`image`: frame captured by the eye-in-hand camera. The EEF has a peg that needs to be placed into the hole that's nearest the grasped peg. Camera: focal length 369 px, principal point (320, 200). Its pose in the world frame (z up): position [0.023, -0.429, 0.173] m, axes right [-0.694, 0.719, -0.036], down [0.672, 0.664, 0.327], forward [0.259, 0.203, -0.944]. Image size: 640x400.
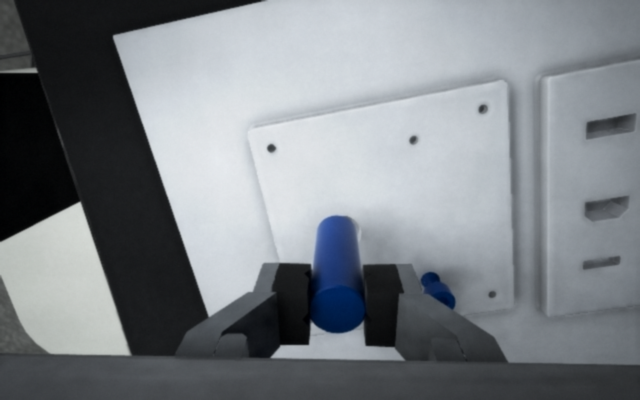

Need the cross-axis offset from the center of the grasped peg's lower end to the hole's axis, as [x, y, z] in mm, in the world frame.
[5.4, 9.5, 0.0]
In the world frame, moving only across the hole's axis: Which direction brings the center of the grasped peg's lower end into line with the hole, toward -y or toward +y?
+y
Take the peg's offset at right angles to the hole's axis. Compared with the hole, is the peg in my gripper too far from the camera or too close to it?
It's too close to the camera.
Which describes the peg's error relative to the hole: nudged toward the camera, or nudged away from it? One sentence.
It's nudged toward the camera.
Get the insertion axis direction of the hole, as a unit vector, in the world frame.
[0.00, 0.00, -1.00]
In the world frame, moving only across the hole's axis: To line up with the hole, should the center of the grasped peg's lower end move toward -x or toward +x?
+x
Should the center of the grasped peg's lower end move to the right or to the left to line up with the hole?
right
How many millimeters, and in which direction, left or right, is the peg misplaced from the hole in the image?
2.5 mm, left
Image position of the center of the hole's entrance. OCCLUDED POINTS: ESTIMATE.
(342, 233)
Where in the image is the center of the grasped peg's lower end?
(336, 233)
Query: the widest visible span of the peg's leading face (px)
40 px
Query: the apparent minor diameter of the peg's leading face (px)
36 px
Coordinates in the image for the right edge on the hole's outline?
(361, 232)
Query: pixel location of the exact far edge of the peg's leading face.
(337, 251)
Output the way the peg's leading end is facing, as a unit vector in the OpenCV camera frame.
[0.04, -0.35, 0.94]
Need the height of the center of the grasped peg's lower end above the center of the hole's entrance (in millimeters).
23.6 mm
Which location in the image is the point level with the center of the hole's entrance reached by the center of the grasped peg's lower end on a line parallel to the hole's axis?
(336, 212)
